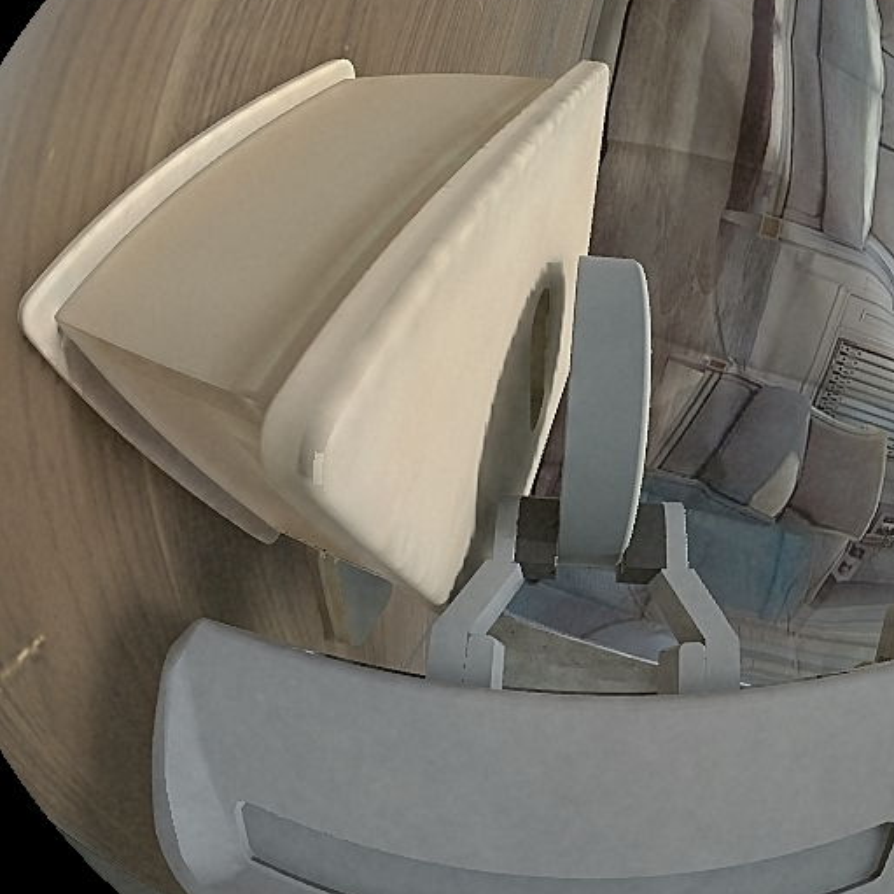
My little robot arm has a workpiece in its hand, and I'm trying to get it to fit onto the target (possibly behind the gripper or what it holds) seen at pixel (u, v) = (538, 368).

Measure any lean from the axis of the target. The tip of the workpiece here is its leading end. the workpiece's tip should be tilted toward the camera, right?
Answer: no
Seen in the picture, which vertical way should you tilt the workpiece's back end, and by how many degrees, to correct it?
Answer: Down, 10°
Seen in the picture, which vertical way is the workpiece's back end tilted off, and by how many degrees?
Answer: Up, 10°
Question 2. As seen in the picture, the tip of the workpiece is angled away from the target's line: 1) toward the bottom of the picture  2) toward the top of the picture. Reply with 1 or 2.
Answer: 1
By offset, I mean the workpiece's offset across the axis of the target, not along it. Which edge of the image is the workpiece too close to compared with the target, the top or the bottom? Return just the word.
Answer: bottom
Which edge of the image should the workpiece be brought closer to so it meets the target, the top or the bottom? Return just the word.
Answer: top
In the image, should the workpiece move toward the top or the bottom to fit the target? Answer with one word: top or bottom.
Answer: top
